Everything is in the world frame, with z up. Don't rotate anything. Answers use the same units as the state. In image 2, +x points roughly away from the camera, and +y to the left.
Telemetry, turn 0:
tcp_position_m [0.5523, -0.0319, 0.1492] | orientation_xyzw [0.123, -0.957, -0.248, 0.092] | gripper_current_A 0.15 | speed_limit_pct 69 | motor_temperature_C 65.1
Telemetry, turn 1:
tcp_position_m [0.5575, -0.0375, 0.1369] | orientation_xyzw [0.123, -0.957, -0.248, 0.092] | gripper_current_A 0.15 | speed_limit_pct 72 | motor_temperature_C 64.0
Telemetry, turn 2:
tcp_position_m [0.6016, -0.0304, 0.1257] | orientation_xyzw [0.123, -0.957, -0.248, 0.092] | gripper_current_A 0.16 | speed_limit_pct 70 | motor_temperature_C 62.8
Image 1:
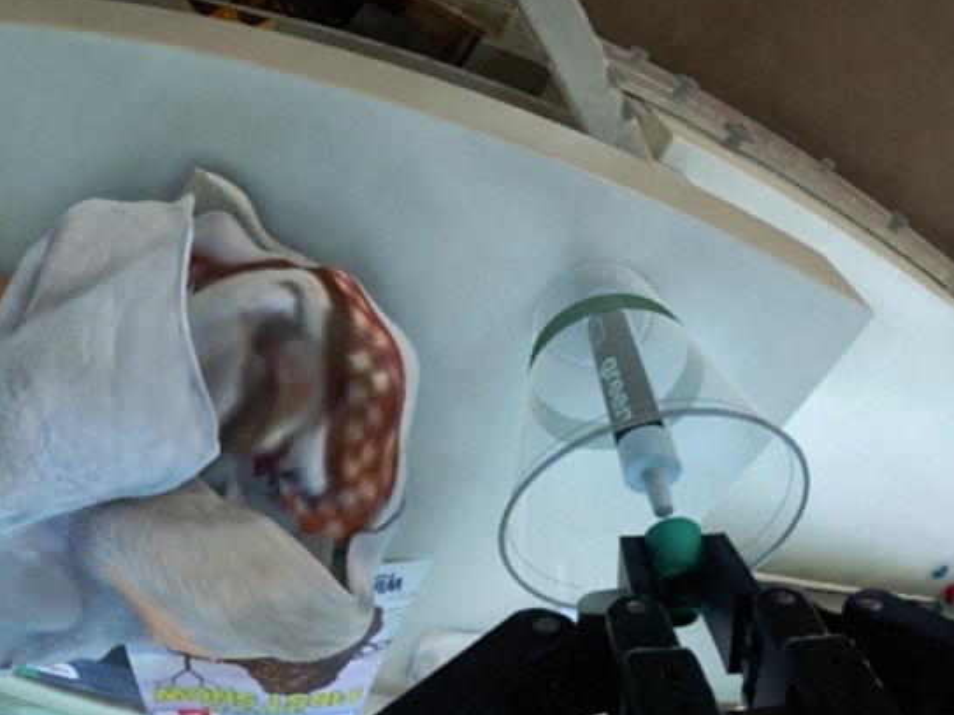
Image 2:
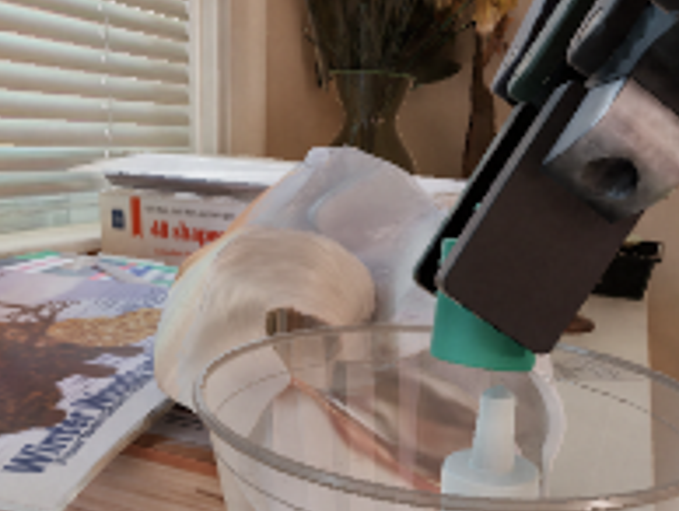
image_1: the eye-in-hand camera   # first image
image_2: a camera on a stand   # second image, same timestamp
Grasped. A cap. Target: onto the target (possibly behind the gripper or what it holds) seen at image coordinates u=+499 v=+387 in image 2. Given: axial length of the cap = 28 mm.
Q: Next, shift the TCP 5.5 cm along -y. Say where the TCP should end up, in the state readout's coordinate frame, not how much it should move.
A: [0.6016, -0.0854, 0.1257]
